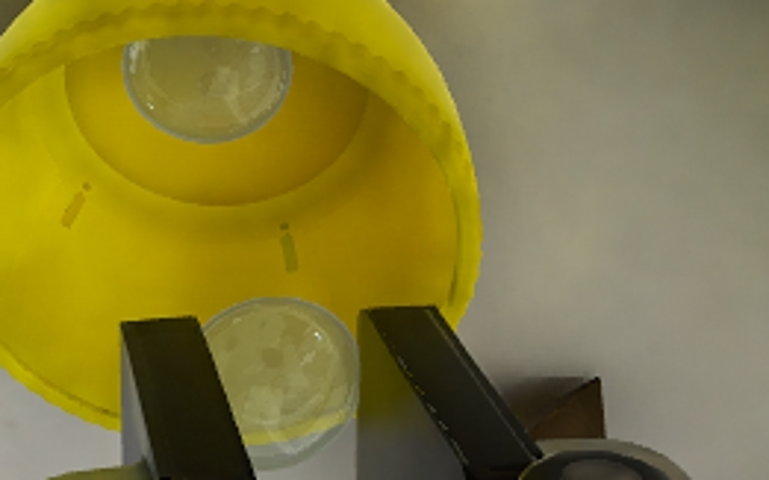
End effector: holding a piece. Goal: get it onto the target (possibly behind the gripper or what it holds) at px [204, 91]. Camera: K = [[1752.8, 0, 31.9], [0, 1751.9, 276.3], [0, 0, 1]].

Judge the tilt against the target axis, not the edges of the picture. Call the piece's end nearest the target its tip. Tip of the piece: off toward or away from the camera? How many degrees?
Away, 5°

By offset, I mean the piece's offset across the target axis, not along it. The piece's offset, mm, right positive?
8.3 mm

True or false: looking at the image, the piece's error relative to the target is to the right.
True

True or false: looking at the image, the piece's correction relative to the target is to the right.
False

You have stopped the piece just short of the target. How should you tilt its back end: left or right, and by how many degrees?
Left, 12°

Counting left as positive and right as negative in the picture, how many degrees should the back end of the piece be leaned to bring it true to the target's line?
12°

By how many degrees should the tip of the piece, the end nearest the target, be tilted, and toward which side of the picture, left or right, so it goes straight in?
12° to the right

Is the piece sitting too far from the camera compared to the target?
Yes

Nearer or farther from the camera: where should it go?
nearer
